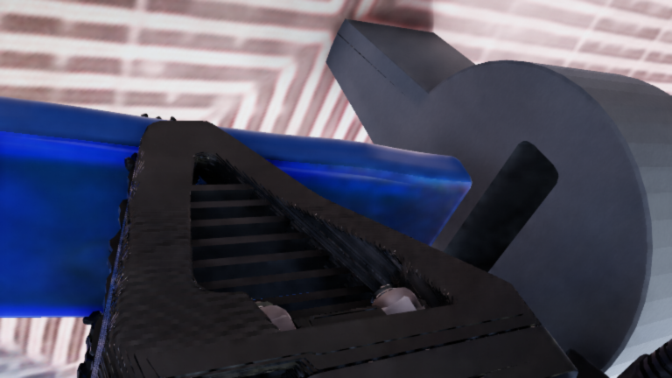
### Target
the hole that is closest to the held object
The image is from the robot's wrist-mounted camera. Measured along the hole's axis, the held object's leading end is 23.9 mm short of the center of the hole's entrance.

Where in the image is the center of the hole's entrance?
(486, 231)
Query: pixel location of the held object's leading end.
(422, 240)
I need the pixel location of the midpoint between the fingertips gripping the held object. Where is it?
(151, 210)
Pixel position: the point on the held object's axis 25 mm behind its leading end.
(345, 235)
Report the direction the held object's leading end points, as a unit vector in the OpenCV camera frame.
[0.88, 0.08, 0.47]
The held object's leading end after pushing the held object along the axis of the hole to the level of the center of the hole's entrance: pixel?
(479, 234)
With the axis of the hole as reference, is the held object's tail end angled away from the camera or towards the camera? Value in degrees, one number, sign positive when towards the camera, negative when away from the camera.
-7
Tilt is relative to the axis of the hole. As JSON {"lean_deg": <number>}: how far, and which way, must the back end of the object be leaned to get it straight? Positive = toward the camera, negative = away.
{"lean_deg": 7}
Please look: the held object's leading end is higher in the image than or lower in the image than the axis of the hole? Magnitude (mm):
1 mm lower
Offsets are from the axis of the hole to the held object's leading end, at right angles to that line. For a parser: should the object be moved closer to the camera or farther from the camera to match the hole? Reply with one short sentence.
It should be moved closer to the camera.
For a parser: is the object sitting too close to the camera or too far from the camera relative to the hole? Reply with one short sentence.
It is too far from the camera.
